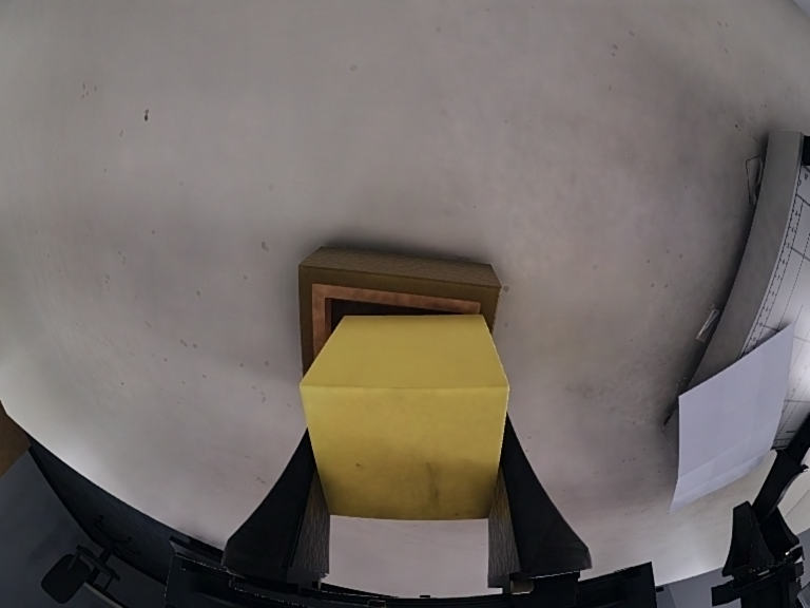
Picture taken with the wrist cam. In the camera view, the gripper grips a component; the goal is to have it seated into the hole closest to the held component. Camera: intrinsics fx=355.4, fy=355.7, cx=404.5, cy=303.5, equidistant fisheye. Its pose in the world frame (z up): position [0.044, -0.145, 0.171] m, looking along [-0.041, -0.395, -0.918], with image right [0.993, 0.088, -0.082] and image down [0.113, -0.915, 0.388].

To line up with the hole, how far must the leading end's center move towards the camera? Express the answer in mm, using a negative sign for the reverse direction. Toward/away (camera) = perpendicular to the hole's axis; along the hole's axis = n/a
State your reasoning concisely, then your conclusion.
Leading end at [414, 376], hole at [389, 365]
Gap along the axis ≈ 3.2 mm
Pushed straight in, it lands at [414, 372]
Its miss has a component of 3.0 px farther from the camera
Scale that way ≈ 1.79 px/mm
Offset = 3.0 / 1.79 = 1.7 mm
=> 1.7
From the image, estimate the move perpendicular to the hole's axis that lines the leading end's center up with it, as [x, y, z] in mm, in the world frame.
[-12.1, 2.3, 0.0]
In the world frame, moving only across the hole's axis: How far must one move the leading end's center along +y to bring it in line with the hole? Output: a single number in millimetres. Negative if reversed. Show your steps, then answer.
Move right ≈ -12.2 mm, along [1.00, -0.05, 0.00]
Move farther from the camera ≈ -1.7 mm, along [-0.05, -1.00, 0.00]
y: -12.2 × -0.05 + -1.7 × -1.0 = 2.3 mm
=> 2.3
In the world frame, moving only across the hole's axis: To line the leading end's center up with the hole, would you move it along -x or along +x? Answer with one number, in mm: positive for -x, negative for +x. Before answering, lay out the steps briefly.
Move right ≈ -12.2 mm, along [1.00, -0.05, 0.00]
Move farther from the camera ≈ -1.7 mm, along [-0.05, -1.00, 0.00]
x: -12.2 × 1.0 + -1.7 × -0.05 = -12.1 mm
=> 12.1
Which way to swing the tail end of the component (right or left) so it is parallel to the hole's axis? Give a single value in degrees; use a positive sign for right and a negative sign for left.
0
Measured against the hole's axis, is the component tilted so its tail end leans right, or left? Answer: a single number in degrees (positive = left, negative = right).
0
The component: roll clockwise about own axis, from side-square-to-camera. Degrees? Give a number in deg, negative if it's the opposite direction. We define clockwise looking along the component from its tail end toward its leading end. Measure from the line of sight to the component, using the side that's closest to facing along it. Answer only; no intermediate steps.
-6
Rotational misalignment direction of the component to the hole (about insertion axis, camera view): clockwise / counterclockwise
counterclockwise
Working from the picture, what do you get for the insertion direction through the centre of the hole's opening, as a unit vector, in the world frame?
[0.00, 0.00, -1.00]
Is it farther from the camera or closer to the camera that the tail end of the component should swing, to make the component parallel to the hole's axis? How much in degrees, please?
5 degrees farther
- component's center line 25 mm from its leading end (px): [411, 407]
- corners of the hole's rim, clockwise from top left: [324, 297], [465, 313], [445, 421], [327, 405]
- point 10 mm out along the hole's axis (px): [386, 377]
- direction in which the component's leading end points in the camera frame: [0.07, -0.31, 0.95]
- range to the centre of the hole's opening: 16.5 cm
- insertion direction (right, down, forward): [0.08, -0.39, 0.92]
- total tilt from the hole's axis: 5 degrees
